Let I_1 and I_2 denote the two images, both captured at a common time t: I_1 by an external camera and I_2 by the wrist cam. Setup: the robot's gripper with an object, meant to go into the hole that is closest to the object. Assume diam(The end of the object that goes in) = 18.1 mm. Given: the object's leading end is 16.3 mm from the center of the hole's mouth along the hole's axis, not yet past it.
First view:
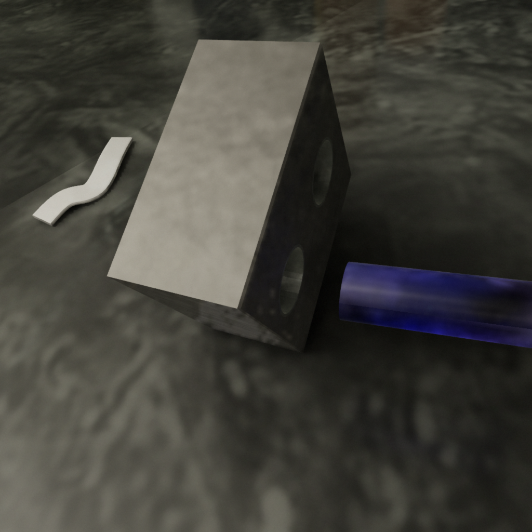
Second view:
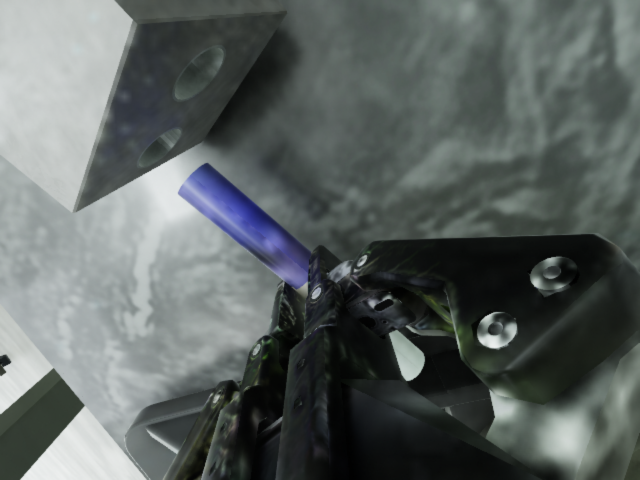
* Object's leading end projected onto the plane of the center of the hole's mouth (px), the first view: (292, 279)
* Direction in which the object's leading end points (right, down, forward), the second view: [-0.75, -0.64, -0.18]
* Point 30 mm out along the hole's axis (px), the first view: (389, 301)

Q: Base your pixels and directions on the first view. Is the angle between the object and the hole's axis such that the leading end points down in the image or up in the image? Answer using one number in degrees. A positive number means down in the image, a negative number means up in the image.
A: 6

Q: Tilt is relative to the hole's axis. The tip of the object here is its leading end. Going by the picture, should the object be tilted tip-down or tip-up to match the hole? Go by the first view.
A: tip-up
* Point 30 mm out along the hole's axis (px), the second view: (217, 202)
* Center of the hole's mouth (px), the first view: (292, 280)

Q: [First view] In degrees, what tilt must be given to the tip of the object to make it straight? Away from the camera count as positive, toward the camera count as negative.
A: +2°

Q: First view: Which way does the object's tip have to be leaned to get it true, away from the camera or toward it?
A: Away
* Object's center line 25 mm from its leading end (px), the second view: (241, 217)
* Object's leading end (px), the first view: (343, 290)
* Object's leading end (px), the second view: (192, 178)
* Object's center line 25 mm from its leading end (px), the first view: (432, 300)
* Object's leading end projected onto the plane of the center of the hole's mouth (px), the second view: (160, 147)
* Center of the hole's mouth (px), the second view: (160, 148)
